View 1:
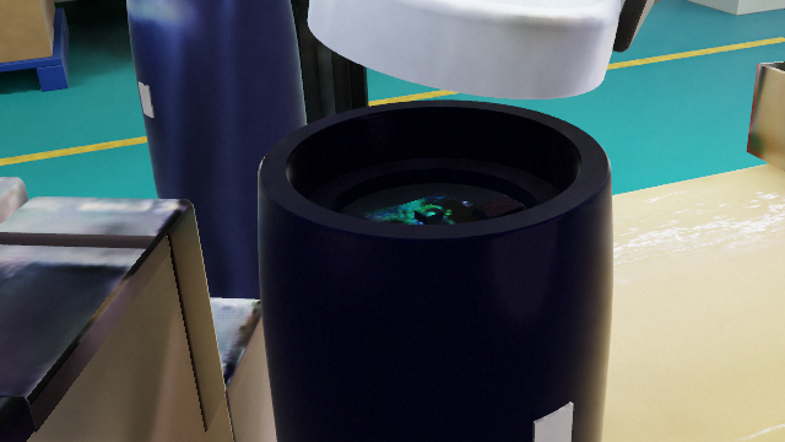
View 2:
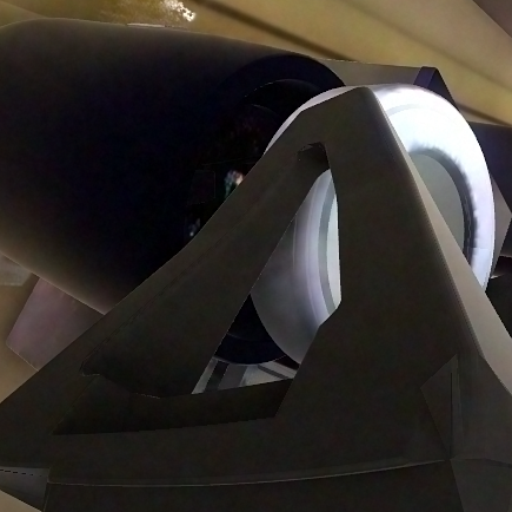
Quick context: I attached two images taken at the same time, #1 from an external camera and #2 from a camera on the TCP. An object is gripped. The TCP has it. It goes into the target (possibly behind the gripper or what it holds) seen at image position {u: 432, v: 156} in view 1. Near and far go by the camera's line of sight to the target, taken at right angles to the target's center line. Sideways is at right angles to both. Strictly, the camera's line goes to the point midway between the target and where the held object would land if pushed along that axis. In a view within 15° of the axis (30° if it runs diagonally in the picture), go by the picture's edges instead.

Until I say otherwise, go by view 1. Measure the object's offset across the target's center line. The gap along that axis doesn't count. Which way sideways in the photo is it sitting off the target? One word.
right
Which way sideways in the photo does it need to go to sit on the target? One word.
left
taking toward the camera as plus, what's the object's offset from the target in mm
-1.4 mm
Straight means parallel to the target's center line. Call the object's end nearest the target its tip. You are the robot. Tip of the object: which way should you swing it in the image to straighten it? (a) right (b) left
a
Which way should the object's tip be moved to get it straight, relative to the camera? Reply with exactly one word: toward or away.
toward
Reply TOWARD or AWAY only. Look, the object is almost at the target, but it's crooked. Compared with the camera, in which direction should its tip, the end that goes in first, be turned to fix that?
TOWARD
